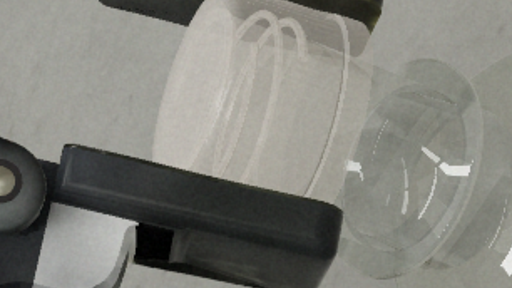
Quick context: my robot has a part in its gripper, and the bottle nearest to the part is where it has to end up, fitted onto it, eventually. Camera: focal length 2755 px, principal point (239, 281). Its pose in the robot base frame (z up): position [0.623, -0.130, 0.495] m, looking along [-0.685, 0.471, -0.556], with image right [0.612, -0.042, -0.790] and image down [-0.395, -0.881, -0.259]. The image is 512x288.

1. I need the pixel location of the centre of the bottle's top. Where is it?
(390, 163)
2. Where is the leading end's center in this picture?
(324, 131)
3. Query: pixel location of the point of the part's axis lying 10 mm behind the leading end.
(256, 110)
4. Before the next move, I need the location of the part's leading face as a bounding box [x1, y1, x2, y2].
[279, 21, 372, 242]
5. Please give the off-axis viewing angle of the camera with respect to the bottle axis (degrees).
54
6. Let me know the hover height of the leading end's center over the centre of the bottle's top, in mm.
11.1
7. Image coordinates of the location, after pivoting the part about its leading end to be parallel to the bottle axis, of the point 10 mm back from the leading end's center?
(266, 109)
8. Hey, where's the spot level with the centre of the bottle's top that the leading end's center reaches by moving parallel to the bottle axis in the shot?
(387, 155)
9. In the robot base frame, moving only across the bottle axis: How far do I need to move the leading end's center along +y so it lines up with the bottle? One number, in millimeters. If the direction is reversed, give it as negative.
-1.6
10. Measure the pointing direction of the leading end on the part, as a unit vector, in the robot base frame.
[0.27, -0.14, -0.95]
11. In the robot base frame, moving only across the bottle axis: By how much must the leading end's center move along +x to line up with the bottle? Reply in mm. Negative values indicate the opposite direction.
0.5
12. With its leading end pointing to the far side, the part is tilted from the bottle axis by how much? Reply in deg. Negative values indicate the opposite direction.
-17
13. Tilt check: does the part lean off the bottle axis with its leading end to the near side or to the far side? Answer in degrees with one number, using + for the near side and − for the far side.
17
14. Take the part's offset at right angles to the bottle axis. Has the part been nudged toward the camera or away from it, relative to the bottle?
Away from it
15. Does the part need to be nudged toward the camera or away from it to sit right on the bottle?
Toward it
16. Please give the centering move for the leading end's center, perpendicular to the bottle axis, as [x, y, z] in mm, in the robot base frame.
[0.5, -1.6, 0.0]
